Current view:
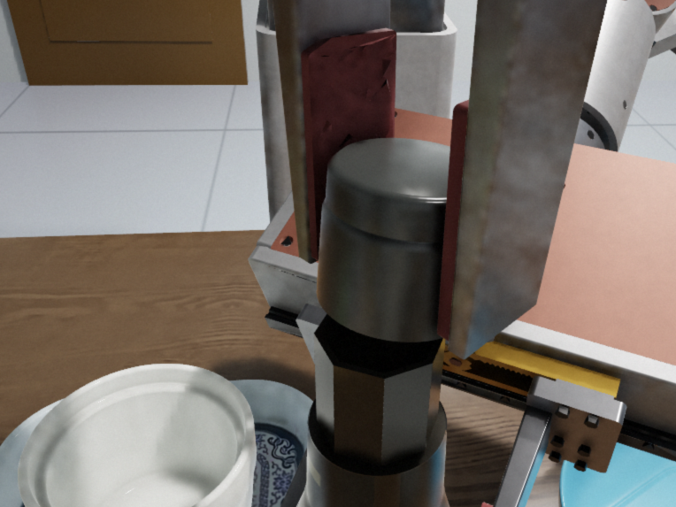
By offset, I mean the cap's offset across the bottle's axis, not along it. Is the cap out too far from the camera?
Yes
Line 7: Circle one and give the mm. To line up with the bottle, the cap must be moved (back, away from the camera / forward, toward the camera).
Forward, toward the camera, 3.1 mm
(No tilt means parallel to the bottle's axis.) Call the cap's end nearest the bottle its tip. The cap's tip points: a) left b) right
a
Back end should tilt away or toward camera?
toward
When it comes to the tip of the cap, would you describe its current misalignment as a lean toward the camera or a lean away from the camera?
Toward
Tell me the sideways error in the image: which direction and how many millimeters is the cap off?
Right, 3.0 mm
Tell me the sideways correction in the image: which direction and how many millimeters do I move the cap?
Left, 3.0 mm
